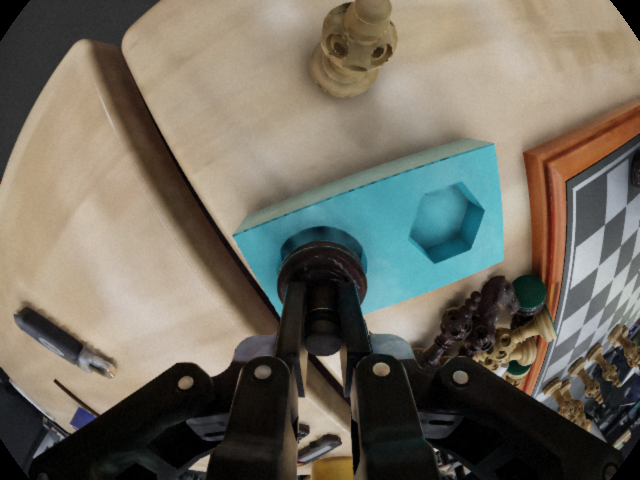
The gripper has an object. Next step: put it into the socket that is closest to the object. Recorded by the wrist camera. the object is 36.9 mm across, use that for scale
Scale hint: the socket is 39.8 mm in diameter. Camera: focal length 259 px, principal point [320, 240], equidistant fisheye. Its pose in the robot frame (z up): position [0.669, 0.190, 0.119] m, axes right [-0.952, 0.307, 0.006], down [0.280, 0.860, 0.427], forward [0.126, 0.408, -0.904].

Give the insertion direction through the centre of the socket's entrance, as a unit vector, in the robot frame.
[0.00, 0.00, -1.00]

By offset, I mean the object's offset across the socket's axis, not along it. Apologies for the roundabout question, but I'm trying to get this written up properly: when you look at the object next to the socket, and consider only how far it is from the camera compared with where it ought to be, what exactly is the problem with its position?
It's too far from the camera

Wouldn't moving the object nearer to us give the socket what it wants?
Yes

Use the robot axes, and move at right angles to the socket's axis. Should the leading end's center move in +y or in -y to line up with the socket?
-y

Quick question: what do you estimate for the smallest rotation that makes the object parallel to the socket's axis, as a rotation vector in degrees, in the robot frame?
[0, 0, 0]

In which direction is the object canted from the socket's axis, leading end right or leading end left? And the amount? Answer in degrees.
right, 0.2 deg

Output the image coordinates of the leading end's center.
[321, 277]

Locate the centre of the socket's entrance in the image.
[321, 269]

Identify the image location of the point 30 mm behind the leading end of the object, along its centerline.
[322, 326]

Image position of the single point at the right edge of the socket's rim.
[368, 268]

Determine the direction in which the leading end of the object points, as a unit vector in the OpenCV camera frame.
[0.00, -0.43, 0.90]

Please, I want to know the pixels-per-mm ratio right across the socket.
2.3

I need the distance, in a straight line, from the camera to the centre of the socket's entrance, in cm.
11.1 cm
